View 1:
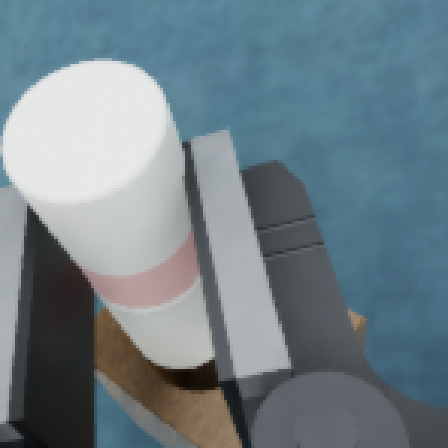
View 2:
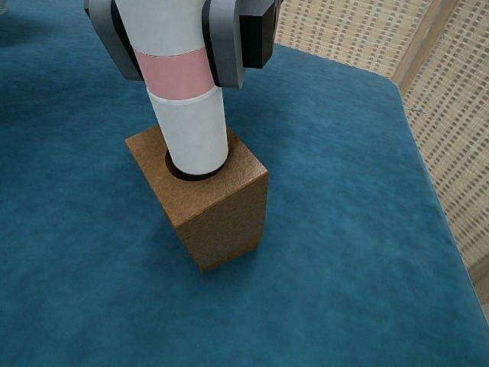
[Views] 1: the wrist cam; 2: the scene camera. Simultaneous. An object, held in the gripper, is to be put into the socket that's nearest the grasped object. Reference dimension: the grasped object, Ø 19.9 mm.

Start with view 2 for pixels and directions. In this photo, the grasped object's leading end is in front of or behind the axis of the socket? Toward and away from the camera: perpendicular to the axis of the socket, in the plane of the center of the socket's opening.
in front
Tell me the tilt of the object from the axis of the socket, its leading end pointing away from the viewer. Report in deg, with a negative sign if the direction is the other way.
-4
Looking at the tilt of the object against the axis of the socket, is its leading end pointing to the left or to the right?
left
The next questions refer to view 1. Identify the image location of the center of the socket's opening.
(201, 334)
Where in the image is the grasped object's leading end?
(183, 321)
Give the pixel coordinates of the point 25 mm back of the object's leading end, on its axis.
(153, 264)
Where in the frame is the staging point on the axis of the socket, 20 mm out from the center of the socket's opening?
(179, 285)
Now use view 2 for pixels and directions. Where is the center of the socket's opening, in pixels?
(196, 154)
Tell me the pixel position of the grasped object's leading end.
(200, 154)
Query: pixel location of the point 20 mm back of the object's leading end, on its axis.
(189, 108)
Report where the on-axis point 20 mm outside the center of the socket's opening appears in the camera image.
(184, 115)
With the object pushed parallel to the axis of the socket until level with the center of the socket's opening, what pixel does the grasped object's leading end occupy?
(202, 159)
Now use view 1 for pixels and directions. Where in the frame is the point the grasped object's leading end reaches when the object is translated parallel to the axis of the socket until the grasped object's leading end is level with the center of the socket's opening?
(186, 328)
